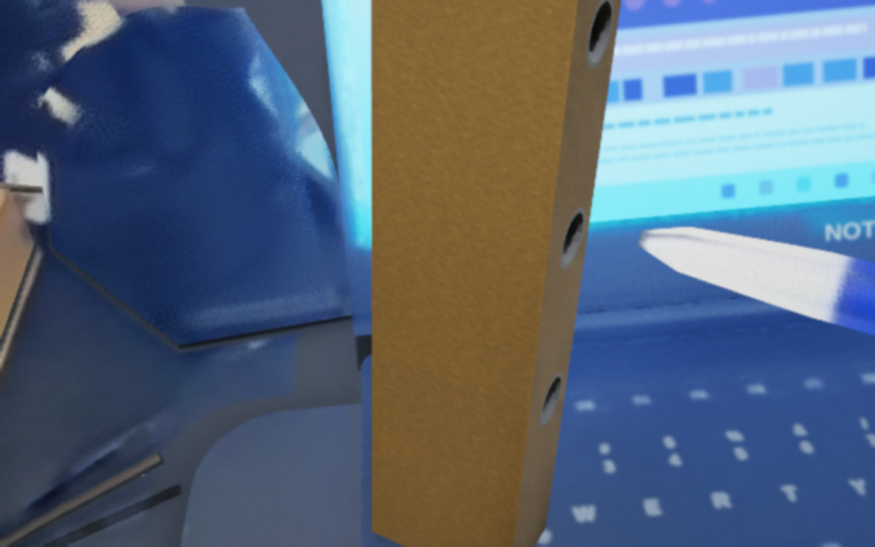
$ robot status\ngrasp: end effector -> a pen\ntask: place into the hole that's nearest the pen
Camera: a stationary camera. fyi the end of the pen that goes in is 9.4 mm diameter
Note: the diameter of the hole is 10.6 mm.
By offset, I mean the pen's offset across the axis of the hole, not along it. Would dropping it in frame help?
Yes

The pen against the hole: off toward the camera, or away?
toward the camera
